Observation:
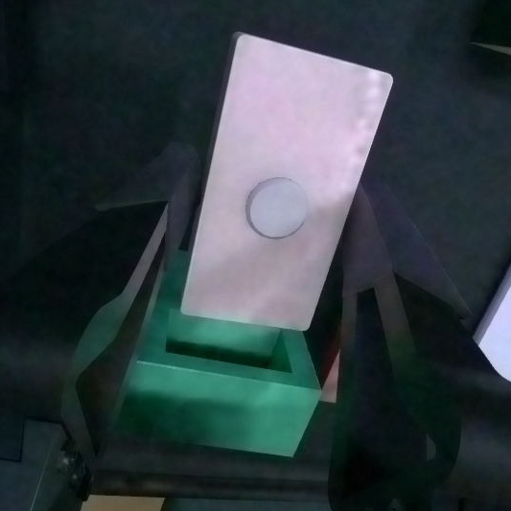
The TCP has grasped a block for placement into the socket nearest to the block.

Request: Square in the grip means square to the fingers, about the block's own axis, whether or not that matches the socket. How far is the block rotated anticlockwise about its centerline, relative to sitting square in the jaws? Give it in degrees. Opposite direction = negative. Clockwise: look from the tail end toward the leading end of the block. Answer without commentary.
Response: 5

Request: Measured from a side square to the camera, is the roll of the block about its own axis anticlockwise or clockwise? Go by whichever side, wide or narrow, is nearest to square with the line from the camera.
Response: Anticlockwise

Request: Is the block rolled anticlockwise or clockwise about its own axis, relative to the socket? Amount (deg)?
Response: 0 degrees

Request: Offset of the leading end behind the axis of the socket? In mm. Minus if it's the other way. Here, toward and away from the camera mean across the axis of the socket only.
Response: -10.8
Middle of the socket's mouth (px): [228, 339]
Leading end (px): [240, 305]
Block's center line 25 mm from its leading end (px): [261, 231]
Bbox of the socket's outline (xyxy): [165, 308, 292, 373]
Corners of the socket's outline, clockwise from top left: [169, 308], [281, 328], [292, 373], [165, 351]
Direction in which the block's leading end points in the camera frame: [-0.23, 0.84, 0.48]
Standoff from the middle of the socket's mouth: 20.3 mm
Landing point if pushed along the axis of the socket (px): [224, 357]
